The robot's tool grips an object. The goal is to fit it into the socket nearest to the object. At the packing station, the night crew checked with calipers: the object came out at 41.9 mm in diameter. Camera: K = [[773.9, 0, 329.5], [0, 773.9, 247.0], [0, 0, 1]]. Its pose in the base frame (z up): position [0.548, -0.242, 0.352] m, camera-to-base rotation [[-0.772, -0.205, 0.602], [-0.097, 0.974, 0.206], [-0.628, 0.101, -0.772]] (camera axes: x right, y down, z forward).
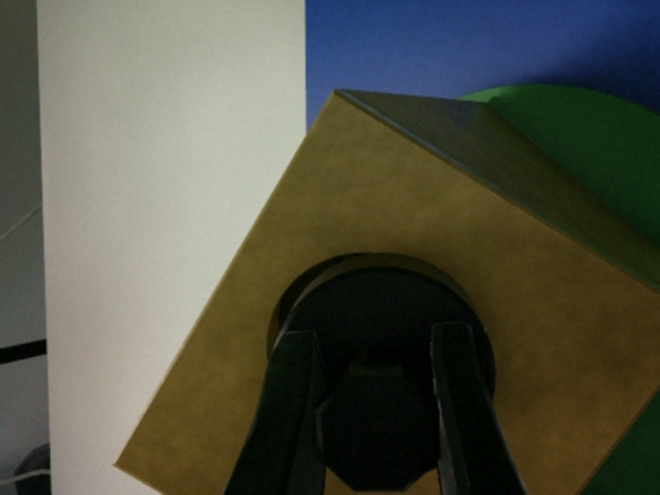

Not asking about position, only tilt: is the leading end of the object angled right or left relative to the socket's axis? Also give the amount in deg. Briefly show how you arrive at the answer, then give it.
Leading end at (384, 351)
30 mm back along its center line: (380, 405)
If it were straight, that would be at (383, 410)
The difference has a component of 3.7 px left
At about 5.92 px/mm, that's 3.7 / 5.92 = 0.6 mm
Its back end leans asin(0.6 / 30) = 1° that way, so its leading end points right
So: Right, 1°
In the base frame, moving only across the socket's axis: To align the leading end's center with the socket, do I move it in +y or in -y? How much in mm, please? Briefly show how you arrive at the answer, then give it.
Move right ≈ -4.0 mm, along [-0.82, -0.06, -0.57]
Move away from the camera ≈ 1.4 mm, along [-0.05, 1.00, -0.03]
y: -4.0 × -0.06 + 1.4 × 1.0 = 1.6 mm
So: +y, 1.6 mm
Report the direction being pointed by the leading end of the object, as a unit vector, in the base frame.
[0.55, 0.02, -0.83]
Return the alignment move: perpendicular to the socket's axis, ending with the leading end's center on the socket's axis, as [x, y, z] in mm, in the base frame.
[3.2, 1.7, 2.2]
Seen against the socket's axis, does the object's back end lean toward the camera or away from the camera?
Toward
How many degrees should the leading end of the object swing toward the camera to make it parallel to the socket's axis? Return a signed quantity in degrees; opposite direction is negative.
2
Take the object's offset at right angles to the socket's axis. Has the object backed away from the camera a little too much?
No
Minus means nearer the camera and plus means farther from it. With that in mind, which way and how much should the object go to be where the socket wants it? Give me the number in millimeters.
+1.4 mm
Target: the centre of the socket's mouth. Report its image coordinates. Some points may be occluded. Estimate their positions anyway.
(365, 350)
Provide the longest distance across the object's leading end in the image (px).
203 px
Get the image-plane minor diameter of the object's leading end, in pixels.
193 px
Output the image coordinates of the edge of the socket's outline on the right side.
(466, 356)
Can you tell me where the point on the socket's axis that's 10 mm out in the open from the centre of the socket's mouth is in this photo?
(364, 366)
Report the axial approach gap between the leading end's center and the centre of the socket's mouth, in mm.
4.2 mm
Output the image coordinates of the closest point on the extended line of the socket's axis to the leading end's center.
(364, 356)
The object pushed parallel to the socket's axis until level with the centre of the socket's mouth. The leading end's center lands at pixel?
(384, 344)
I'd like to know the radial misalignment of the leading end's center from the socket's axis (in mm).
4.2 mm
